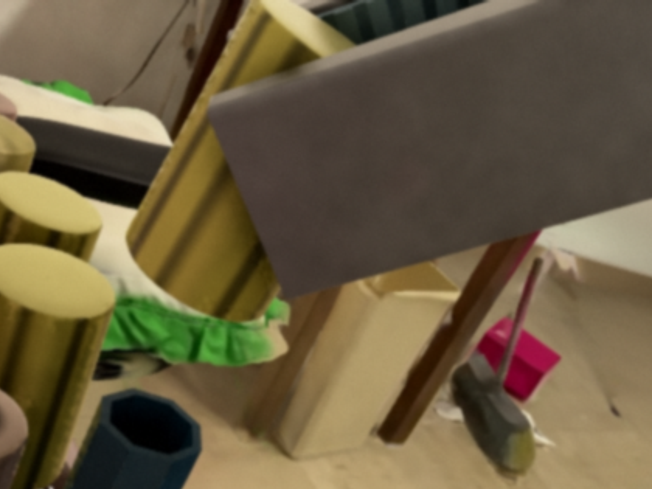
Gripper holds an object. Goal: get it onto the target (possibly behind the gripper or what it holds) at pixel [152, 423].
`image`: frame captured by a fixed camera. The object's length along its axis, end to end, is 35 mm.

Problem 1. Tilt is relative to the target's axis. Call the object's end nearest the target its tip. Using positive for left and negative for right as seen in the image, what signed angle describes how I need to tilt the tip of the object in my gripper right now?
-5°
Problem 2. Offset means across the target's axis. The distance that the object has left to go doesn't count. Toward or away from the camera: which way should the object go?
Toward the camera
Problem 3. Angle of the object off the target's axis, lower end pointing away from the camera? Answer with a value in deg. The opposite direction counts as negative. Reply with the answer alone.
0
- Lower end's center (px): (197, 273)
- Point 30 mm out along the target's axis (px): (231, 255)
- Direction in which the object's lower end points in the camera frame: [-0.56, 0.70, 0.45]
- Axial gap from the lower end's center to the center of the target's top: 24.4 mm
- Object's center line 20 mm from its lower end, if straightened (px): (256, 142)
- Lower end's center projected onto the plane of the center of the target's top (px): (136, 407)
